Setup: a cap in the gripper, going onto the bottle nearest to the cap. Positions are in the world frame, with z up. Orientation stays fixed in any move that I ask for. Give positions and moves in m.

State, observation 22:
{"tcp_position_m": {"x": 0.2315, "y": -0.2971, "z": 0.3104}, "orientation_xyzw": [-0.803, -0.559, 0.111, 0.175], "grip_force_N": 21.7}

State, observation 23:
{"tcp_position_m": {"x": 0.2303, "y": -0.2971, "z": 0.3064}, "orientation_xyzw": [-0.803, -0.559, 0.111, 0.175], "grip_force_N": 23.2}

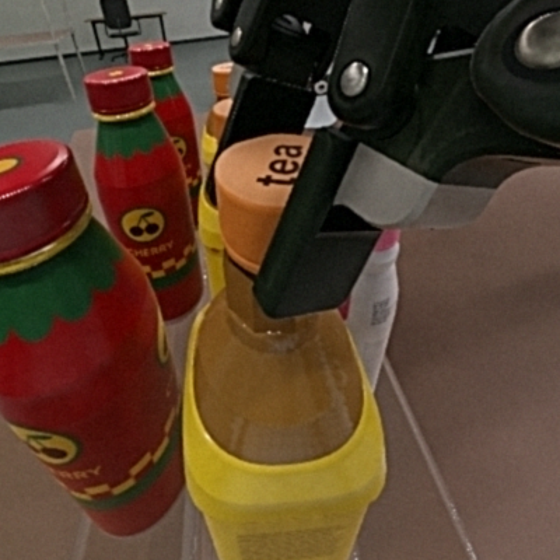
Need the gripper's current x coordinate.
0.2303
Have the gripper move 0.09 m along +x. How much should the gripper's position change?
{"x": 0.0900, "y": 0.0000, "z": 0.0000}
